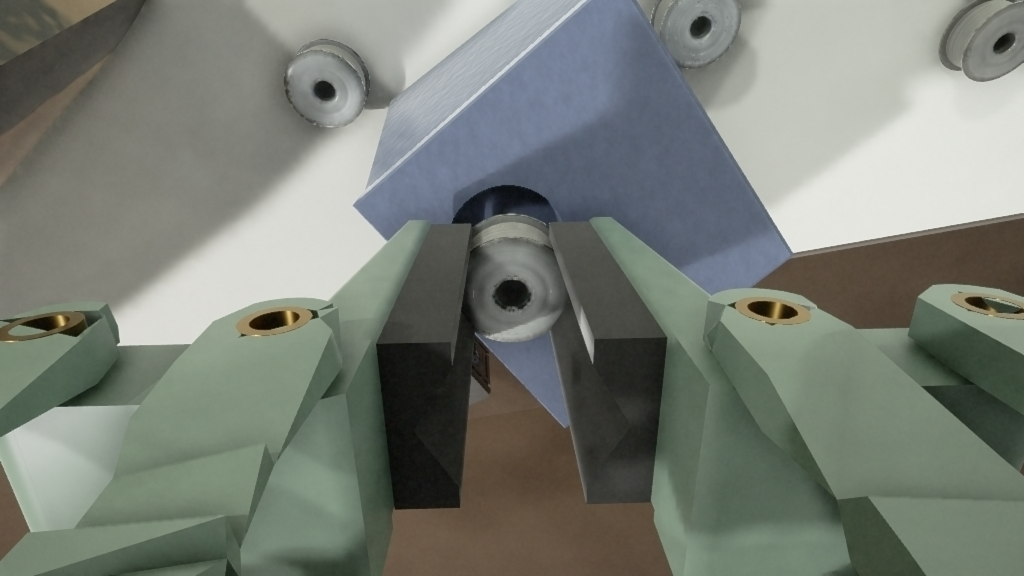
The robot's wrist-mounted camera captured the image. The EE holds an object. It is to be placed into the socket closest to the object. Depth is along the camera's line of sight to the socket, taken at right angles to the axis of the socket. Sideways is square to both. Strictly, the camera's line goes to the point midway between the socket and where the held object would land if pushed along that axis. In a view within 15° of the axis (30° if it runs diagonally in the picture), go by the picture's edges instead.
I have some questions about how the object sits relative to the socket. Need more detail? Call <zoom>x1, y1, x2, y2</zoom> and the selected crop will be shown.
<zoom>420, 160, 630, 370</zoom>
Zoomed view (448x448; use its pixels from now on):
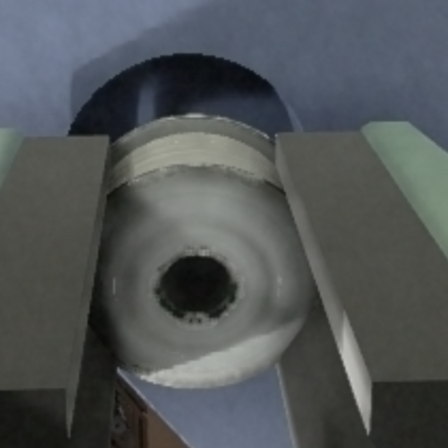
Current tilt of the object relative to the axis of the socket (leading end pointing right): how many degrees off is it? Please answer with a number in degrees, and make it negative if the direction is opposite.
9
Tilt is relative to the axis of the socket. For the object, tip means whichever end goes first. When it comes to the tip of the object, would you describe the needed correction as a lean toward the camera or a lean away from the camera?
Away
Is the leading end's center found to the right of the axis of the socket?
no
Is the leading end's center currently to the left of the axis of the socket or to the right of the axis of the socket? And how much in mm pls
left, 1 mm
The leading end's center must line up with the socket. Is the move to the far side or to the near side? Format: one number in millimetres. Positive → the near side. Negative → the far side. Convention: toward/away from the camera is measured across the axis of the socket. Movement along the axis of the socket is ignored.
2
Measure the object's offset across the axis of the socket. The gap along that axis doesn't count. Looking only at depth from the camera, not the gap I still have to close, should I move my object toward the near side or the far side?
Toward the near side.
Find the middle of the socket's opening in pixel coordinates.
(186, 181)
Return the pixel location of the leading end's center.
(194, 221)
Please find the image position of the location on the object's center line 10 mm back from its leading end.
(196, 276)
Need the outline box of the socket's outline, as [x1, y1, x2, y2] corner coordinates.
[57, 53, 311, 301]
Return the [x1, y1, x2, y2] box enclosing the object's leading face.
[75, 111, 311, 320]
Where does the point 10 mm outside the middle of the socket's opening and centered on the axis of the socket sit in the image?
(198, 210)
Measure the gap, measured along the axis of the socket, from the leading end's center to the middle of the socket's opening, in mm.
7 mm
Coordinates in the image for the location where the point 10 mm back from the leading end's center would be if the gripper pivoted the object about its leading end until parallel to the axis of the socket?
(208, 255)
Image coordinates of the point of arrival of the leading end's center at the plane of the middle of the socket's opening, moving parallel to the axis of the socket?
(185, 200)
